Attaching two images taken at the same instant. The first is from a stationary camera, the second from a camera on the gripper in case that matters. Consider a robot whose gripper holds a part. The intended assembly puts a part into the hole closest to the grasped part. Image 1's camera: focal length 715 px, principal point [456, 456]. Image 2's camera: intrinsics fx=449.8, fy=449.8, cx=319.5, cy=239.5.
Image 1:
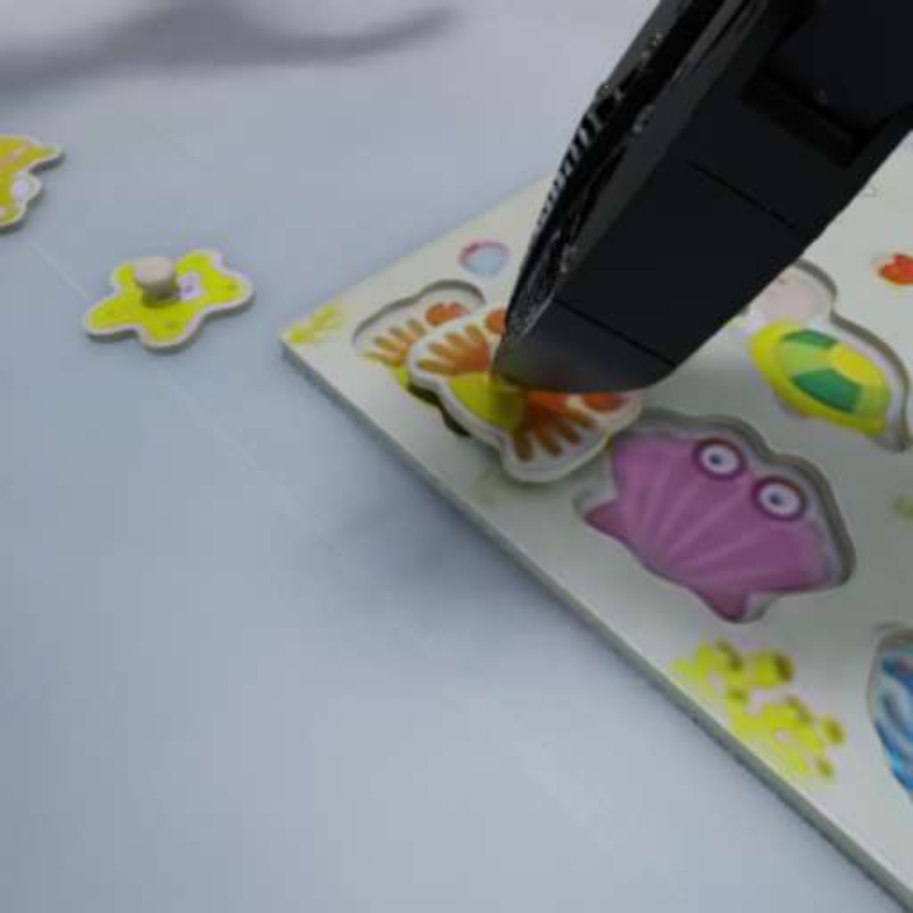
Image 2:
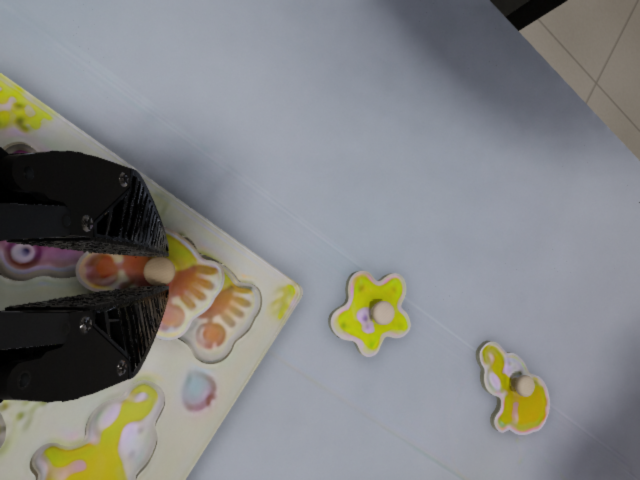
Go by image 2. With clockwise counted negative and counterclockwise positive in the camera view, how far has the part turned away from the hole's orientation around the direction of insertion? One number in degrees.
-2°
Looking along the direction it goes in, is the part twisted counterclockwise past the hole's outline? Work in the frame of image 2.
No.
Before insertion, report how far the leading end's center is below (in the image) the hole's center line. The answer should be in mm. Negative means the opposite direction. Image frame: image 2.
-13
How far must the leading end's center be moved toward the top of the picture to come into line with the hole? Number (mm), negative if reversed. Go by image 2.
-13
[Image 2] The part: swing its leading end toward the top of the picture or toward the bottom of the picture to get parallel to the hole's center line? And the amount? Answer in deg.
0°
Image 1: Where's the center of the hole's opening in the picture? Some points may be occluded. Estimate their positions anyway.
[461, 349]
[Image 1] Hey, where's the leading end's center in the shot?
[520, 385]
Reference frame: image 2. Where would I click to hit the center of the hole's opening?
[195, 301]
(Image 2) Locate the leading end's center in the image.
[153, 273]
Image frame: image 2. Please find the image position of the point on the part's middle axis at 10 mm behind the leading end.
[154, 274]
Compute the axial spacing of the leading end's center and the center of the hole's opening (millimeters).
3
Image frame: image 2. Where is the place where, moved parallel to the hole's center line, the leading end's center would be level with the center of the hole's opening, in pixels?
[153, 273]
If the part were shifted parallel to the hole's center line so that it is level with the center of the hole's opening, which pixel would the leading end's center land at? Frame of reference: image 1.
[520, 392]
